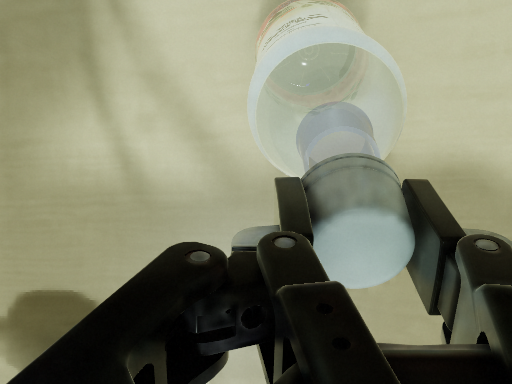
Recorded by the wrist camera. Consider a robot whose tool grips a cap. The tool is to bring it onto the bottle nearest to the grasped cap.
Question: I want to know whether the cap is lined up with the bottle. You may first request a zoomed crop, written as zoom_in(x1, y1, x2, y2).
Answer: zoom_in(260, 110, 480, 330)
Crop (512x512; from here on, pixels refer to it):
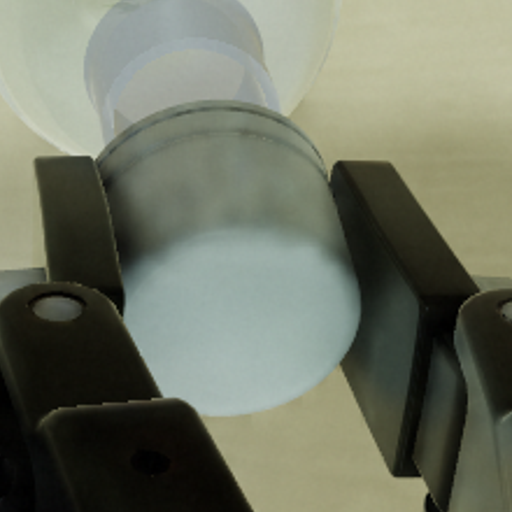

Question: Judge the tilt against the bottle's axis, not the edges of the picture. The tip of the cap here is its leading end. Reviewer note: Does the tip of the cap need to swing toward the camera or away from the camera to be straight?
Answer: The tip needs to swing 11° away from the camera.

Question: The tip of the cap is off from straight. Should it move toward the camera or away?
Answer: away

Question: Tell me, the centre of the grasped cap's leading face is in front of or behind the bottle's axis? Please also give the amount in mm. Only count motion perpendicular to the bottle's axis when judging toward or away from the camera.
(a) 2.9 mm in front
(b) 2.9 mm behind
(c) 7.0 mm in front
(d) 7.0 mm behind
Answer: b

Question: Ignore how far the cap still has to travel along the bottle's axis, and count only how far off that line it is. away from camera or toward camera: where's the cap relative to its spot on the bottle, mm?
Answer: away from camera, 2.9 mm

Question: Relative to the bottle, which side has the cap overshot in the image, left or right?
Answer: Left

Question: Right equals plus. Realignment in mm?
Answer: 1.5 mm

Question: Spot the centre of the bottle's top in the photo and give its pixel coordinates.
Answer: (191, 123)

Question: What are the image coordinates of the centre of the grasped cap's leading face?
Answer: (201, 200)

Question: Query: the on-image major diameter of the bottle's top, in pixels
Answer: 180

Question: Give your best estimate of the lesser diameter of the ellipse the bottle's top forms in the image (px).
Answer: 165

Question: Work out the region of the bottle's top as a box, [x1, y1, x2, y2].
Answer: [103, 37, 281, 203]

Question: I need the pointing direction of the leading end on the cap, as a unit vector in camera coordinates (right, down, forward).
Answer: [-0.01, -0.59, 0.81]

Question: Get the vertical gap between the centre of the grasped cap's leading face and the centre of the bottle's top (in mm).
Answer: 18.6

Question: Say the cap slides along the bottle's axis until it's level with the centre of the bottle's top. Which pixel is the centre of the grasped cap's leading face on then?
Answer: (186, 144)

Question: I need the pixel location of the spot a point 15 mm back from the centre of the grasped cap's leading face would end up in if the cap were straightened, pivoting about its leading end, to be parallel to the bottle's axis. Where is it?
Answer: (216, 254)

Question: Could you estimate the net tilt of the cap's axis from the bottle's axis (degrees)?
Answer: 12

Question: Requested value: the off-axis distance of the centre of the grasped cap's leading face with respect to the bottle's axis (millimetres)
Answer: 3.3
